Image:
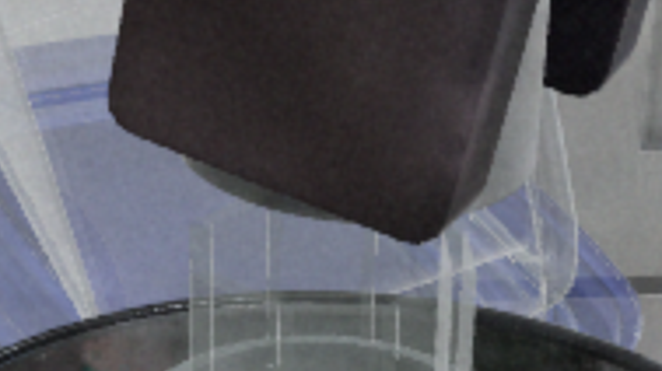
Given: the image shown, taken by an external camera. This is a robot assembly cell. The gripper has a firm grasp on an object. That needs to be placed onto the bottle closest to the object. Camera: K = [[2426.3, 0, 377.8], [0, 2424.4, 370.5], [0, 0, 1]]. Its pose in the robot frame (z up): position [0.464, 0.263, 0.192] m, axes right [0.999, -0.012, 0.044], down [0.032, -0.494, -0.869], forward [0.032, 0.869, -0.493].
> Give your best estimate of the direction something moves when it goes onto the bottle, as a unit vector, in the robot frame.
[0.00, 0.00, -1.00]
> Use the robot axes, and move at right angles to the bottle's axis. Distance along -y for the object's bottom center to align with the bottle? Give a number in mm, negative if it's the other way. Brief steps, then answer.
Move right ≈ -1.2 mm, along [1.00, -0.02, 0.00]
Move to the far side ≈ -11.0 mm, along [0.02, 1.00, 0.00]
y: -1.2 × -0.02 + -11.0 × 1.0 = -11.0 mm
=> 11.0
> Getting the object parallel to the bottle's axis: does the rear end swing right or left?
Left
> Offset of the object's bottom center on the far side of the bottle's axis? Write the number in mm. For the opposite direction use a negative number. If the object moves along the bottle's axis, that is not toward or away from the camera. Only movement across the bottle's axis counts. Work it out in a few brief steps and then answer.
Bottom at [355, 147], bottle at [330, 247]
Gap along the axis ≈ 1.6 mm
Pushed straight on, it lands at [354, 170]
Its miss has a component of 77.3 px to the far side
Scale that way ≈ 7.0 px/mm
Offset = 77.3 / 7.0 = 11.0 mm
=> 11.0
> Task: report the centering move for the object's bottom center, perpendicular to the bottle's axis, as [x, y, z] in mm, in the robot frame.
[-1.4, -11.0, 0.0]
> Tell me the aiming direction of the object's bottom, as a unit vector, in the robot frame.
[-0.03, -0.01, -1.00]
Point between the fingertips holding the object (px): [396, 103]
